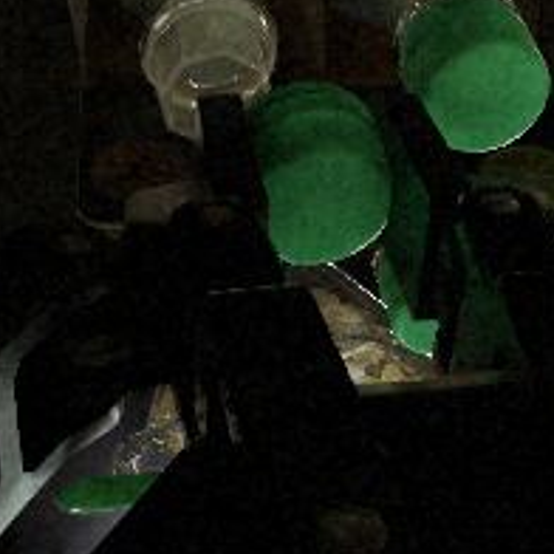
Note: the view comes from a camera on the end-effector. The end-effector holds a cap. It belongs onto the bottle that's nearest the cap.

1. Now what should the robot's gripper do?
Shift the cap 13 mm to the left and 5 mm nearer to the camera. Then guide it straight on.
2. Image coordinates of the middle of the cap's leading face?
[302, 141]
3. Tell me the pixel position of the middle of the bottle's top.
[216, 98]
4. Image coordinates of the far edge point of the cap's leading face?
[311, 196]
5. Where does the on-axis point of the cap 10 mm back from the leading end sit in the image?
[311, 177]
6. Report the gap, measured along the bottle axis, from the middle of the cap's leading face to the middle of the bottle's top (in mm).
10
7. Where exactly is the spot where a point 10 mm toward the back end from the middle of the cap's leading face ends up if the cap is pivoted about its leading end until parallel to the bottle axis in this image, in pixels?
[311, 177]
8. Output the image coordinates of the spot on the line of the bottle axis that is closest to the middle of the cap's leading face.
[221, 133]
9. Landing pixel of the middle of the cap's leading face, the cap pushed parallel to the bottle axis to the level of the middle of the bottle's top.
[294, 107]
